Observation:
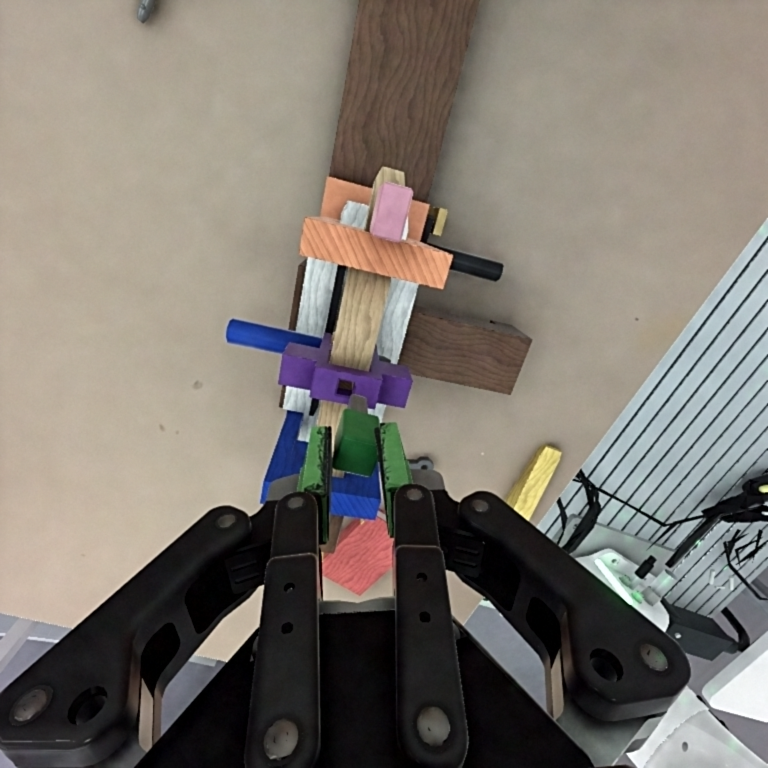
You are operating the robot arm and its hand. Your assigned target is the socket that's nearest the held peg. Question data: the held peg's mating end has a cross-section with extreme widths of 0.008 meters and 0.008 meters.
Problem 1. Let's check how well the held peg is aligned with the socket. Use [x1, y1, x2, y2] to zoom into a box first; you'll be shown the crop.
[290, 330, 390, 430]
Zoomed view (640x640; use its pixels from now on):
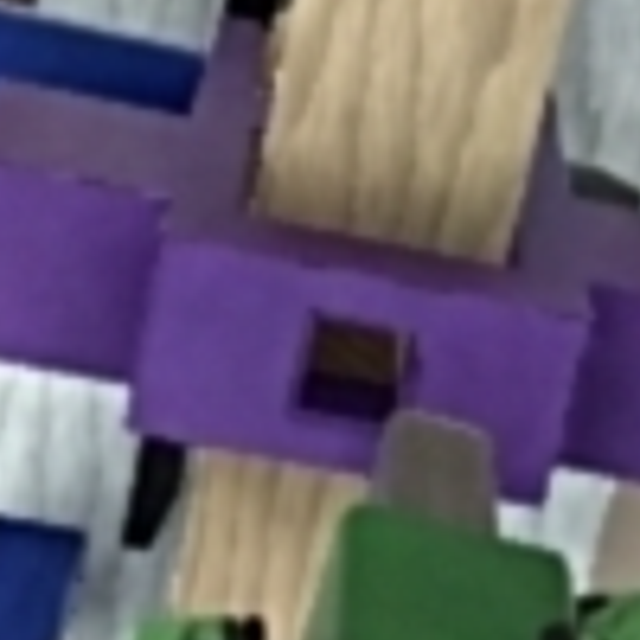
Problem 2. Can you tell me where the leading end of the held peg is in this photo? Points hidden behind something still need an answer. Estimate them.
(427, 444)
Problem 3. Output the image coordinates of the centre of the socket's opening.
(356, 376)
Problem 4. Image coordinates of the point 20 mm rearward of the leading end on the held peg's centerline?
(428, 565)
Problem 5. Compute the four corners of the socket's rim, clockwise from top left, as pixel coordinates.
(311, 314), (423, 336), (400, 437), (290, 416)
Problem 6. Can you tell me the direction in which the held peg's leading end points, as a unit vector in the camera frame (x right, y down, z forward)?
[-0.07, -0.38, 0.92]
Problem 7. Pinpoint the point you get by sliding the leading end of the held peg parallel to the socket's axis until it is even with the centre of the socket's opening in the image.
(427, 358)
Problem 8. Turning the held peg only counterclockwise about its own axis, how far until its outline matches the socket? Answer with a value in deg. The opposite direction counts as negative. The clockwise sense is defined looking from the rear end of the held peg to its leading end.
4
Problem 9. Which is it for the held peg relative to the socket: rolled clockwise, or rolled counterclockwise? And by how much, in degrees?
4° clockwise
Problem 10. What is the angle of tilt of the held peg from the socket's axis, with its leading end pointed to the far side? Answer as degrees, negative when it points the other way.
0
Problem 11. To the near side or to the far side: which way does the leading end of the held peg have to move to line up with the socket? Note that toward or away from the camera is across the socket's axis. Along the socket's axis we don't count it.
Far side
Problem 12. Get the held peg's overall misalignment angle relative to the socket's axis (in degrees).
0
